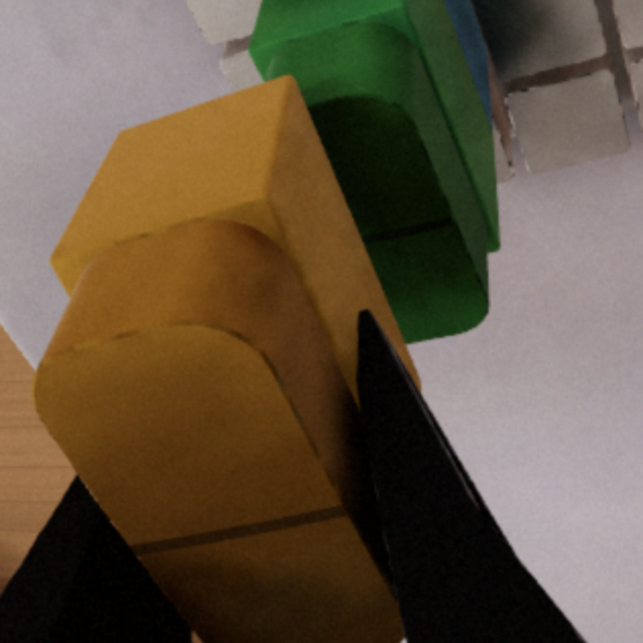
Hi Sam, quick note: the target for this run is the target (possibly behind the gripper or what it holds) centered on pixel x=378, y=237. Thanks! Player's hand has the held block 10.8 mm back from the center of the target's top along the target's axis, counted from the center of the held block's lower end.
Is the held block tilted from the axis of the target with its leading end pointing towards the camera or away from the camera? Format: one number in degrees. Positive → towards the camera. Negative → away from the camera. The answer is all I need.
-14.3

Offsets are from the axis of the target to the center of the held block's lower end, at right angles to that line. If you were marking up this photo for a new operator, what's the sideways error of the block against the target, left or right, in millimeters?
Left, 16.0 mm

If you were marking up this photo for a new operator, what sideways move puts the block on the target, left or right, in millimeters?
Right, 16.0 mm

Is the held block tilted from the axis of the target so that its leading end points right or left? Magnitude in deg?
Left, 1.0 degrees

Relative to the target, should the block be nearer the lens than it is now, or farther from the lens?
Farther

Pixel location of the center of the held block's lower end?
(277, 267)

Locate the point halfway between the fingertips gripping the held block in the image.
(254, 342)

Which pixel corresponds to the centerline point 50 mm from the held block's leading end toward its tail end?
(240, 488)

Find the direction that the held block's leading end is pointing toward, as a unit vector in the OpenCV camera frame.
[0.05, -0.38, 0.92]

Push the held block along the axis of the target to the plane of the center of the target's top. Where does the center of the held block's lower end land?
(285, 221)
